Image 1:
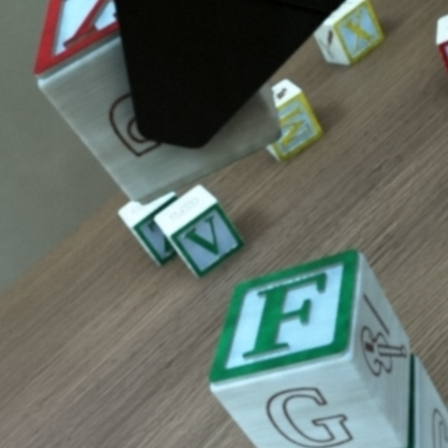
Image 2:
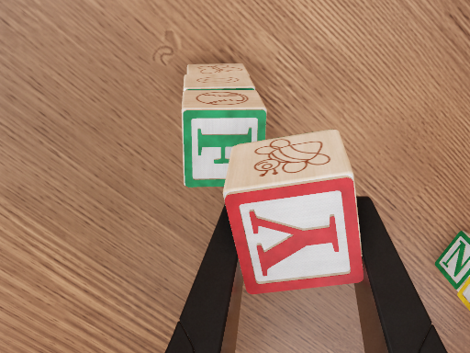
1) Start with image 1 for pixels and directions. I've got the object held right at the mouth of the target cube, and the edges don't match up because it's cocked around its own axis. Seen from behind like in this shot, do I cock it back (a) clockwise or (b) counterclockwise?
a

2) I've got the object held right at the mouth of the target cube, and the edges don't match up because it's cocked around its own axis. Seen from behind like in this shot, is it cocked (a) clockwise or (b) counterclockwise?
b

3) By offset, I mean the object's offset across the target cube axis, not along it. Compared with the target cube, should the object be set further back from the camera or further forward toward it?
Further forward

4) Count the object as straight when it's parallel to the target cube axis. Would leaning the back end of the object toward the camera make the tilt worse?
Yes

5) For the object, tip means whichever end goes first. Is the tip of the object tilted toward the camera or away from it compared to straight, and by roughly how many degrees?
Away from the camera, 10°

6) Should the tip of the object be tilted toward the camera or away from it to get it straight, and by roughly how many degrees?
Toward the camera, 10°

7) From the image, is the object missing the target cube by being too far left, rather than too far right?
No

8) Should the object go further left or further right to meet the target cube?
left

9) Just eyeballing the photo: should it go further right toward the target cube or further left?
It should go further left.
